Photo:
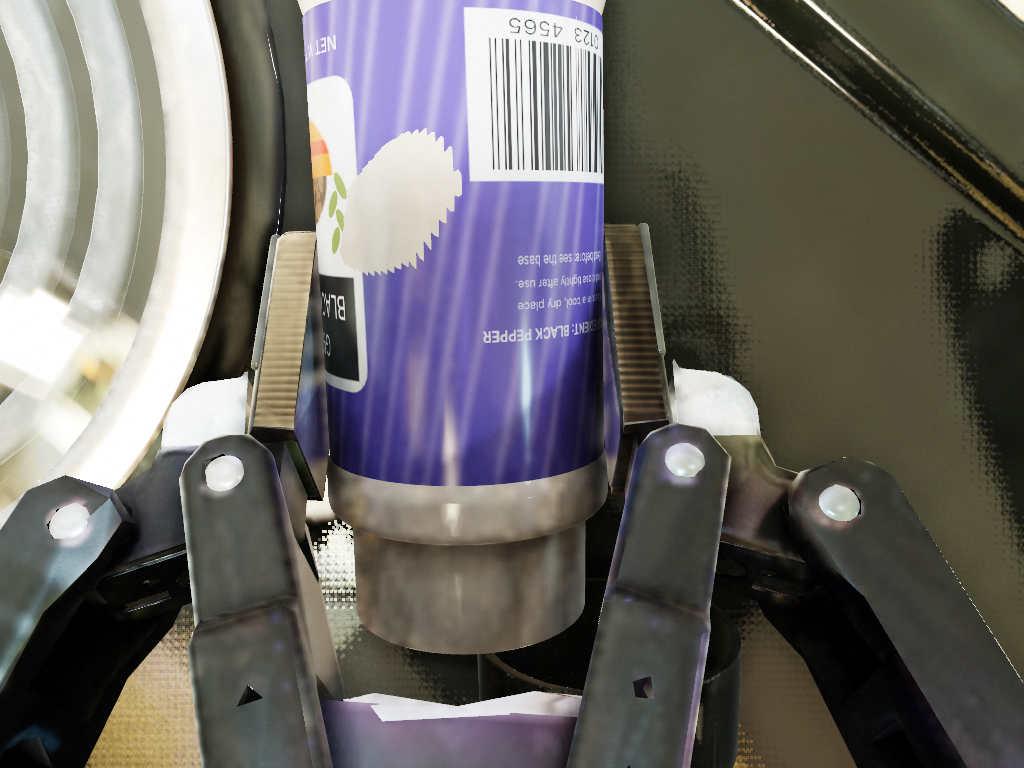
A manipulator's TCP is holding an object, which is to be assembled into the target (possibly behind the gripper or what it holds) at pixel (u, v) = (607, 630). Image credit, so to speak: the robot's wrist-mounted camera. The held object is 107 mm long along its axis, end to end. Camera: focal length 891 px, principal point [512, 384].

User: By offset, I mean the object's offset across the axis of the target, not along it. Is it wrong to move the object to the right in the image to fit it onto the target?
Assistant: No
